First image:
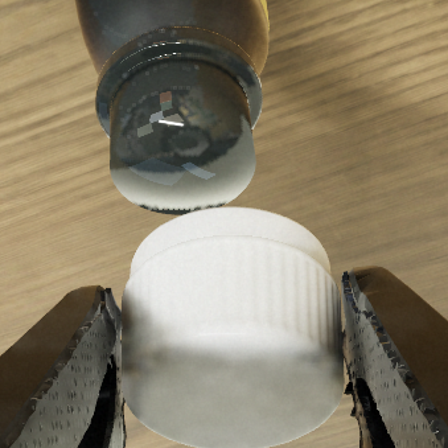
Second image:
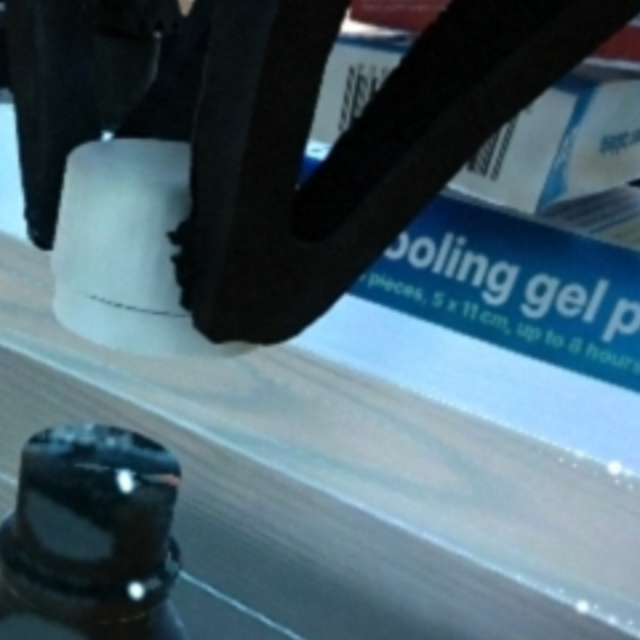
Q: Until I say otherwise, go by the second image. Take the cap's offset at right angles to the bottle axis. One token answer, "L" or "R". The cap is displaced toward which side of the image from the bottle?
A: R
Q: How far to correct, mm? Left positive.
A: 5 mm
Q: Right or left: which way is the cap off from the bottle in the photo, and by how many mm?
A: Right, 5 mm
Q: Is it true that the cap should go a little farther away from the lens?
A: Yes
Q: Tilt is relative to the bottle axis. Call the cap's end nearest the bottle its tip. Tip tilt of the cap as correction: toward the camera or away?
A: As correction, the tip should be tilted 4° away from the camera.
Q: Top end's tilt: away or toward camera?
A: away
